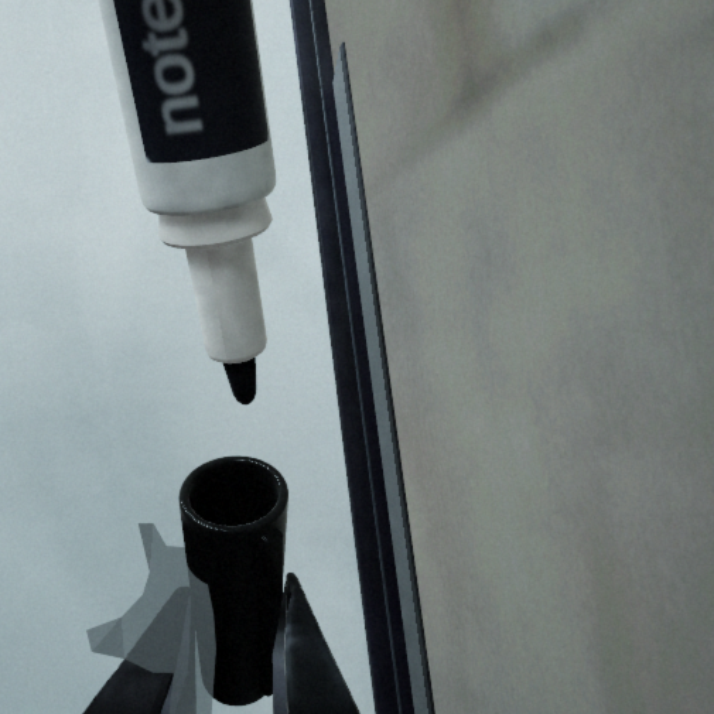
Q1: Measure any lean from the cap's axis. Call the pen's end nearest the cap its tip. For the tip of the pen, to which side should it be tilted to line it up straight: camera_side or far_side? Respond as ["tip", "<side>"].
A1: ["tip", "far_side"]

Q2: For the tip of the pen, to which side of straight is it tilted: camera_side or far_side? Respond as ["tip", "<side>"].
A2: ["tip", "camera_side"]

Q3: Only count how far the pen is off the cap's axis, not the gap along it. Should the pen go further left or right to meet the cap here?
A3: left

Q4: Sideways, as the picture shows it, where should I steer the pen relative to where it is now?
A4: Further left

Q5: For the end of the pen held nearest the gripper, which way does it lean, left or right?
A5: left

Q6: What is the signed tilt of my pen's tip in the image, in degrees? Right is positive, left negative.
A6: 8°
